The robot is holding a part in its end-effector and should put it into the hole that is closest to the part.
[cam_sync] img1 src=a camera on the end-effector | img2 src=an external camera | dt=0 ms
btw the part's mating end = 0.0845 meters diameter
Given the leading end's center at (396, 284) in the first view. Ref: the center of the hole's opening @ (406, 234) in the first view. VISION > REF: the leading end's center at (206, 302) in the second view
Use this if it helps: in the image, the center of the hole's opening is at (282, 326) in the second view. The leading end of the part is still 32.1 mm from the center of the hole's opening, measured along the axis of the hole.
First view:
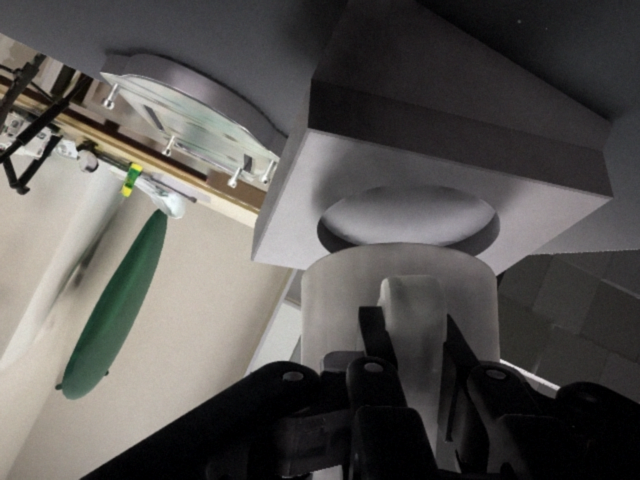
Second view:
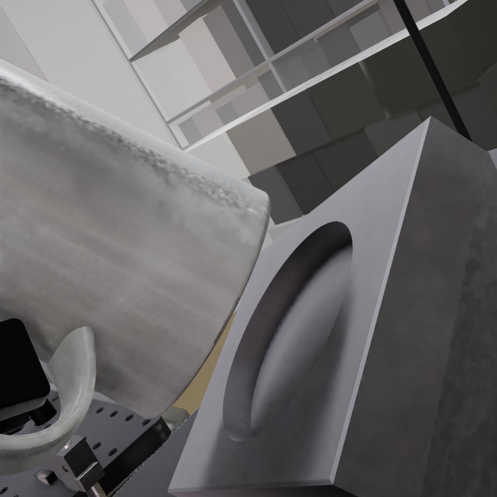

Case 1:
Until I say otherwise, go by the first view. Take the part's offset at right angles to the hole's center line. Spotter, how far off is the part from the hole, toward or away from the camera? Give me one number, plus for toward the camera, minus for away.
+13.2 mm
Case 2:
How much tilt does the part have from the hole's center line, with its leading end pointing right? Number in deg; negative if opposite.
0
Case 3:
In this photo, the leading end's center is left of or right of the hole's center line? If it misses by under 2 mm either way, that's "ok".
left
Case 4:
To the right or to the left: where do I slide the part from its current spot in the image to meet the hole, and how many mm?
To the right, 5.1 mm
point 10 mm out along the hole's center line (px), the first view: (406, 252)
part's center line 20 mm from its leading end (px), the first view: (397, 327)
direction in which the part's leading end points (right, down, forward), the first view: [0.05, -0.89, 0.45]
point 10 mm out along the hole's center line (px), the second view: (259, 314)
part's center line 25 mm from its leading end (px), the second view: (140, 268)
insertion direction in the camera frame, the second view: [0.86, 0.47, 0.22]
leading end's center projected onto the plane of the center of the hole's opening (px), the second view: (286, 344)
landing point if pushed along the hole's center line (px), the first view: (395, 221)
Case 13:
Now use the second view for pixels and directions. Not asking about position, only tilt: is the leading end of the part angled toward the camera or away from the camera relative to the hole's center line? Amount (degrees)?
0°
